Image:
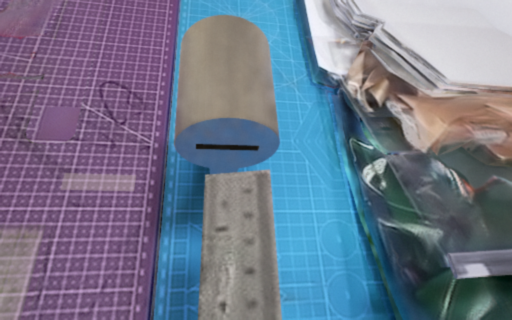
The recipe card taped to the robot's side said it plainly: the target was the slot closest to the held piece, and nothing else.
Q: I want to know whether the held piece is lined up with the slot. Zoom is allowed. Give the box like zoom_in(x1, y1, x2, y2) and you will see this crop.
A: zoom_in(110, 40, 370, 300)
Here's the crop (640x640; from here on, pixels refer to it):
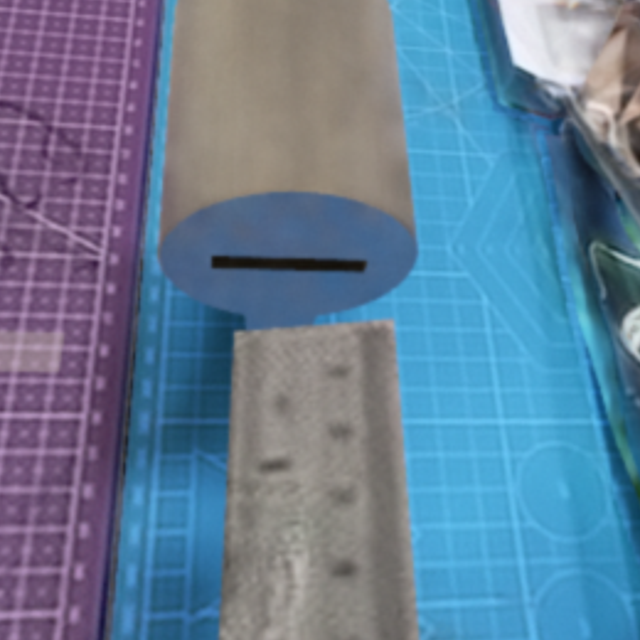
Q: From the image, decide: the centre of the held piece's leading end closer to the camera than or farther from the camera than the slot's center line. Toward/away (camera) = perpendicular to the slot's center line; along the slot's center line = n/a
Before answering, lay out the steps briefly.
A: Leading end at (314, 327), slot at (290, 264)
Gap along the axis ≈ 20.2 mm
Pushed straight in, it lands at (310, 222)
Its miss has a component of 41.3 px closer to the camera
Scale that way ≈ 2.79 px/mm
Offset = 41.3 / 2.79 = 14.8 mm
Final answer: closer
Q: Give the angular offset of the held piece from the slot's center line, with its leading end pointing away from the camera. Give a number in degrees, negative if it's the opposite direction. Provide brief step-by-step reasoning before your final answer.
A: If it were straight, the held piece would be seen about 66° from end-on
It's seen about 60° from end-on
Its rear end leans 66 - 60 = 6° closer to the camera, so its leading end points farther from the camera
Final answer: 6
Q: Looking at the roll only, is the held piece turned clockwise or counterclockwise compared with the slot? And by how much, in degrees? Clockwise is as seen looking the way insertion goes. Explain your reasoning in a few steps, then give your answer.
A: Across its leading end, its midline runs from (235, 333) to (394, 320)
Matched to the slot, that would run from (233, 323) to (392, 330)
So it's rolled about 14° counterclockwise
Final answer: counterclockwise, 14°
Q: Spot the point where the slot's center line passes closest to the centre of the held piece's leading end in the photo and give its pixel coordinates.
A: (292, 361)
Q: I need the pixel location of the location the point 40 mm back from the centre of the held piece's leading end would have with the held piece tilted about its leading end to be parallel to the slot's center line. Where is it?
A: (323, 588)
